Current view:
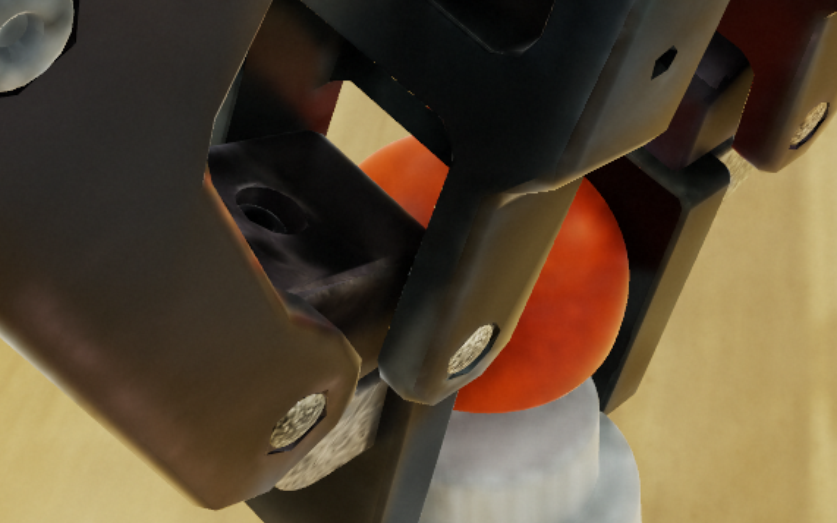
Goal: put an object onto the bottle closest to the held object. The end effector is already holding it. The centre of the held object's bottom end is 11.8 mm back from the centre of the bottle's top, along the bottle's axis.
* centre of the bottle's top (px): (488, 400)
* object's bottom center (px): (467, 289)
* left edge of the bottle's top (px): (376, 406)
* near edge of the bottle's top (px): (493, 485)
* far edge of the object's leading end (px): (466, 176)
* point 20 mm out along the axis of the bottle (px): (481, 246)
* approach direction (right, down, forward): [0.01, 0.72, 0.69]
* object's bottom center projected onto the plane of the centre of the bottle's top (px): (472, 375)

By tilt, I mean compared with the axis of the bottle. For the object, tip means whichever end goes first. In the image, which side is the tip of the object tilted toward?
Left

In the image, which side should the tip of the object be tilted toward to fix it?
Right

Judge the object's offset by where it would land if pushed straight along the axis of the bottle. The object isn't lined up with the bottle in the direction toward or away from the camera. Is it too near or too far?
Too far

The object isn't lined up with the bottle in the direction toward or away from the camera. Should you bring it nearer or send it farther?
Nearer

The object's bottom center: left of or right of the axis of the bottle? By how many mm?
left, 1.5 mm

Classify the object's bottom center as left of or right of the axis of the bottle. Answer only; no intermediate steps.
left

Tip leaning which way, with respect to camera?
Away from the camera.

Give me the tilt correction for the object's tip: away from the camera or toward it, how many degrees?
Toward the camera, 8°
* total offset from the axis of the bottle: 3.9 mm
